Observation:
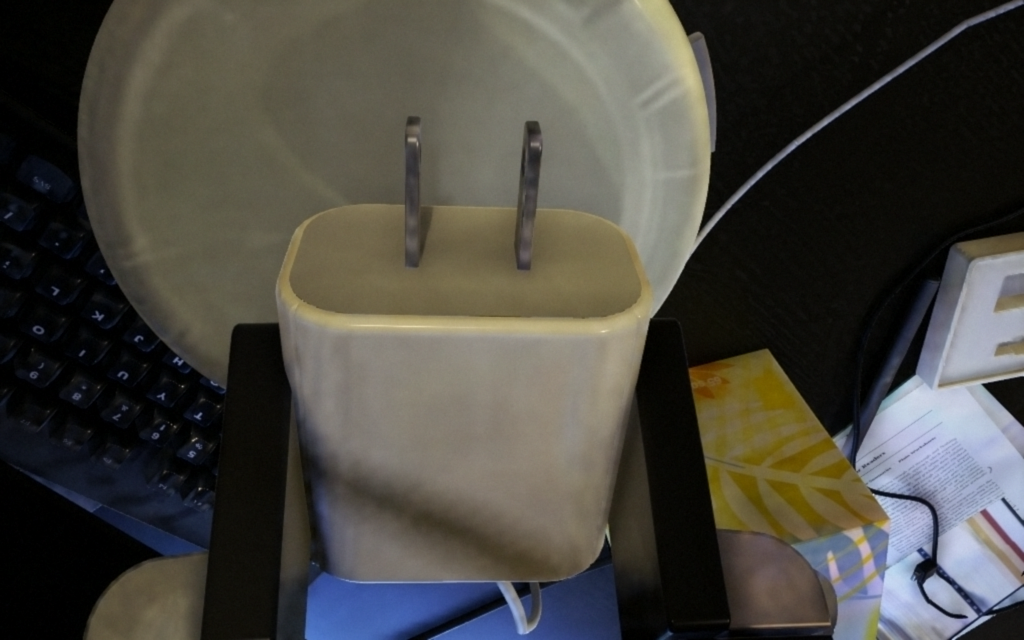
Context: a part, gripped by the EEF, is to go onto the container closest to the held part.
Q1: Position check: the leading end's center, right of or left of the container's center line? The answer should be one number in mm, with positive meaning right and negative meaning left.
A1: 4
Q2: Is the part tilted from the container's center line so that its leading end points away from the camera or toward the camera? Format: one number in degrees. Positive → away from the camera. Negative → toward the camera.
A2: 0.9
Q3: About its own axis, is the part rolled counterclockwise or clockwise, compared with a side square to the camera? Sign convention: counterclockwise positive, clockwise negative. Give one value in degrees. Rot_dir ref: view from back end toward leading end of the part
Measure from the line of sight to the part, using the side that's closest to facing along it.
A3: -2.7
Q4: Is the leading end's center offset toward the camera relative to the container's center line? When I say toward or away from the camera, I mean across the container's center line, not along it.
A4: No
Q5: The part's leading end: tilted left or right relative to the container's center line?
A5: Right
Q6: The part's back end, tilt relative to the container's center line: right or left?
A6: Left
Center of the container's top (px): [416, 213]
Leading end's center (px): [461, 333]
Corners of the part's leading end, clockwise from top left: [337, 197], [594, 207], [560, 442], [350, 439]
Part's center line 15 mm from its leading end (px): [462, 400]
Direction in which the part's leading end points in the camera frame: [-0.06, -0.56, 0.82]
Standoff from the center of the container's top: 28 mm
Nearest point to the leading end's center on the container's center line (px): [427, 304]
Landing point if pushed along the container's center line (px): [445, 240]
